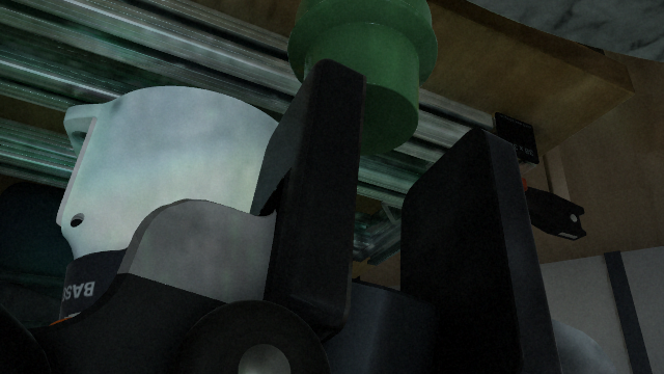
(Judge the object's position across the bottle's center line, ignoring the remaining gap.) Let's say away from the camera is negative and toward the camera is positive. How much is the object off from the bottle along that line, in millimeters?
+2 mm
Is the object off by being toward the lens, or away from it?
Toward the lens, 2 mm.
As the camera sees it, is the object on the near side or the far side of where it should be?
the near side
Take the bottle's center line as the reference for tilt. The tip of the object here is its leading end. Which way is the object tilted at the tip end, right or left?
Right
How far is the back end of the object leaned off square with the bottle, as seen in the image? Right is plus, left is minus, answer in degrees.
-11°
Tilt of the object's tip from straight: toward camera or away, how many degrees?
Toward, 10°
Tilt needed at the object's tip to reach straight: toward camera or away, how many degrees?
Away, 10°
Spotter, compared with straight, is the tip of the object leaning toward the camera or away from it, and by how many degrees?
Toward the camera, 10°
